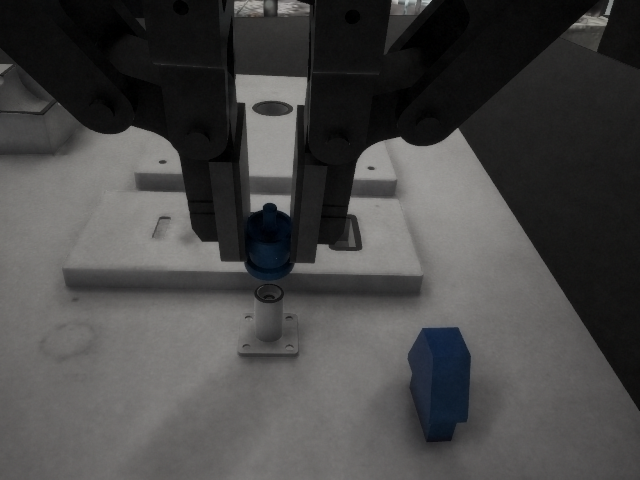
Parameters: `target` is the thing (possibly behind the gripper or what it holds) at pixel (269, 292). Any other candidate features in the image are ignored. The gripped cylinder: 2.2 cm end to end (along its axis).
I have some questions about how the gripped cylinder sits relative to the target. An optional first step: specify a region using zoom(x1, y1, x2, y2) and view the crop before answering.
zoom(190, 120, 370, 300)
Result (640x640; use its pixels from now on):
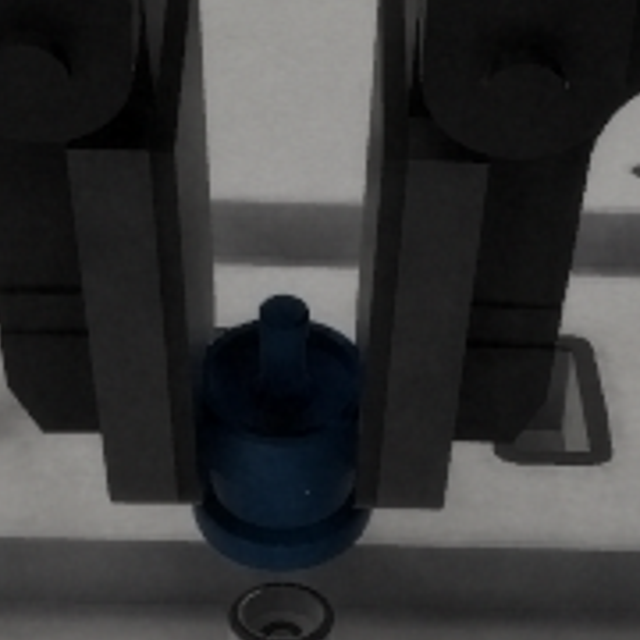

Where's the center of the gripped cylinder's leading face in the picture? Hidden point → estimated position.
[283, 505]

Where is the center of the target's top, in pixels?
[282, 611]

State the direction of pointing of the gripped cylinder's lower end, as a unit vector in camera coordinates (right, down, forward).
[-0.07, 0.67, 0.74]

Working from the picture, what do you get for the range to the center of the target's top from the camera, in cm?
16.0 cm

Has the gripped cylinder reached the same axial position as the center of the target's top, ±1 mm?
No

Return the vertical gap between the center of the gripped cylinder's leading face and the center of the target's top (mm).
6.3 mm

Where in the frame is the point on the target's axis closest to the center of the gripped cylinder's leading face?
[282, 549]

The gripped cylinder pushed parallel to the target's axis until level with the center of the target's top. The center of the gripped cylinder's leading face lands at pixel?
[282, 567]

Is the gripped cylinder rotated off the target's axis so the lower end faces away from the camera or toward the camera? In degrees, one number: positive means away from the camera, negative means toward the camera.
14

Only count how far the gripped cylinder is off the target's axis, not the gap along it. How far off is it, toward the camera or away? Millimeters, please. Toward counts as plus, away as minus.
-5.7 mm

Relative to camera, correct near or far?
Near
